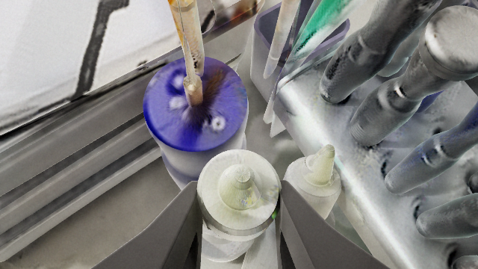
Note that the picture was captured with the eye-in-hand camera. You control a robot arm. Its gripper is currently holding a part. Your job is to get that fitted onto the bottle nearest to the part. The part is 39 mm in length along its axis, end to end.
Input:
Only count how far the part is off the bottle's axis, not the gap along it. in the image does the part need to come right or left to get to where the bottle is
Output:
left

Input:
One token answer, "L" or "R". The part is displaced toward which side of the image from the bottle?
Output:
R

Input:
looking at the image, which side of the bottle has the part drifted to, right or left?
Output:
right

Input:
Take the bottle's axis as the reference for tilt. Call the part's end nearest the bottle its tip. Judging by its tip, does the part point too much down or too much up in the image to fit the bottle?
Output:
down

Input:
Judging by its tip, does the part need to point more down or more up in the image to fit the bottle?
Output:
up

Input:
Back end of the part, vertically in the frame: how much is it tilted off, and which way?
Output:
3°, up
